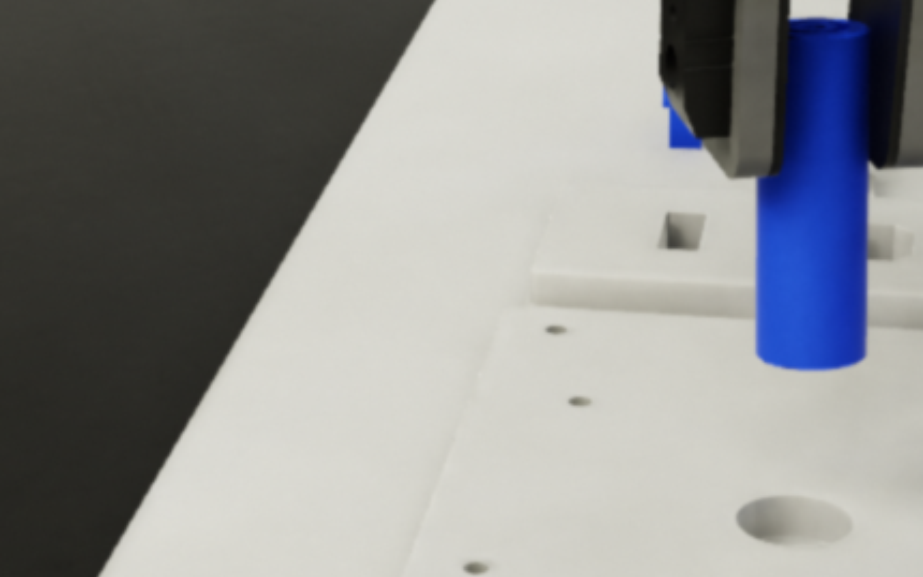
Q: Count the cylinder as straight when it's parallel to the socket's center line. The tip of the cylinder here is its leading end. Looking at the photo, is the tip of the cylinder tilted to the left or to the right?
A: To the right.
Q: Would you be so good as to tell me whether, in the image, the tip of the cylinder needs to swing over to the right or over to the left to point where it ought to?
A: It needs to swing 2° over to the left.
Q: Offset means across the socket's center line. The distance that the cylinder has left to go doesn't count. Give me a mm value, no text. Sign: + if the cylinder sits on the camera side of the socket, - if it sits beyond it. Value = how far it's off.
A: -1
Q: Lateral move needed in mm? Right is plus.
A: -1 mm
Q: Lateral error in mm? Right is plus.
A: 1 mm
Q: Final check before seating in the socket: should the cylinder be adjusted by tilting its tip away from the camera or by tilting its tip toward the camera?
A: It should be adjusted by tilting its tip 7° away from the camera.
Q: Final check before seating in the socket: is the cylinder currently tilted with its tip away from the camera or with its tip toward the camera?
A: It is tilted with its tip 7° toward the camera.
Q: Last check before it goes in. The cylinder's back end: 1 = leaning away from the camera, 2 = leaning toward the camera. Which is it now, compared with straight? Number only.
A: 1
